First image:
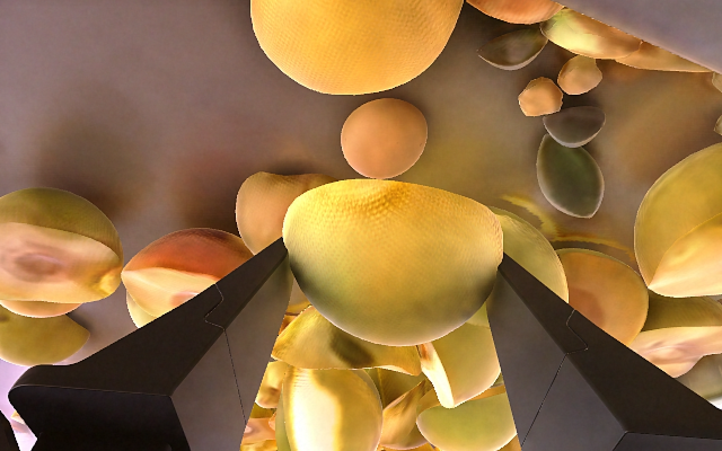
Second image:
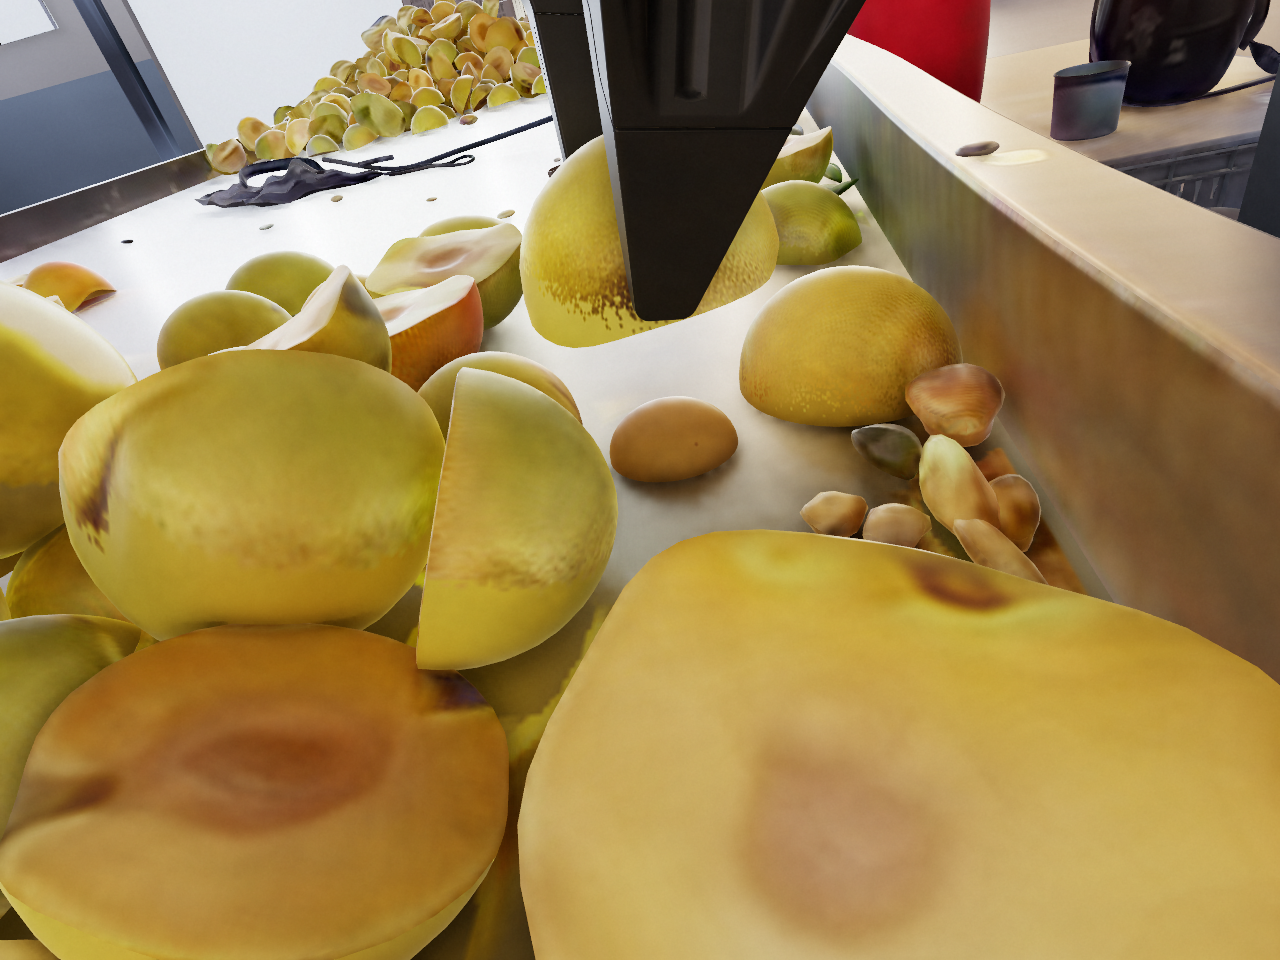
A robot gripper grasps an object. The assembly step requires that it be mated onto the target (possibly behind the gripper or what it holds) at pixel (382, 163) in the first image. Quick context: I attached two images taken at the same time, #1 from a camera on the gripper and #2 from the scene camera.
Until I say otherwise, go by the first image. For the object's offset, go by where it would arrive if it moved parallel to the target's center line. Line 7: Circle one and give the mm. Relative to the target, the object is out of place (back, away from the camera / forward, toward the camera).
Forward, toward the camera, 2.6 mm
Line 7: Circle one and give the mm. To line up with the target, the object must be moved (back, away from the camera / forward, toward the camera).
Back, away from the camera, 2.6 mm
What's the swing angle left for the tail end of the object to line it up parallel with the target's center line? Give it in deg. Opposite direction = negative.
-1
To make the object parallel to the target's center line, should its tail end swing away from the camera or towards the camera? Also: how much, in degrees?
towards, 4°
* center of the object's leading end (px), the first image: (390, 237)
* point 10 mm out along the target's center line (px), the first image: (381, 185)
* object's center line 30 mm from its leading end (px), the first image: (386, 333)
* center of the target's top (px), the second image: (663, 406)
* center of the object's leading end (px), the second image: (650, 282)
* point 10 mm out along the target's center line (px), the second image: (655, 371)
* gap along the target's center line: 33.3 mm
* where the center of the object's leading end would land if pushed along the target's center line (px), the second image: (676, 408)
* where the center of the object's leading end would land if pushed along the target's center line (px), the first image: (392, 158)
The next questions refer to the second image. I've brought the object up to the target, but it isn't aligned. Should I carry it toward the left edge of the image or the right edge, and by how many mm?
The left edge, 3.2 mm
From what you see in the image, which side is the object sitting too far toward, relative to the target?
The right
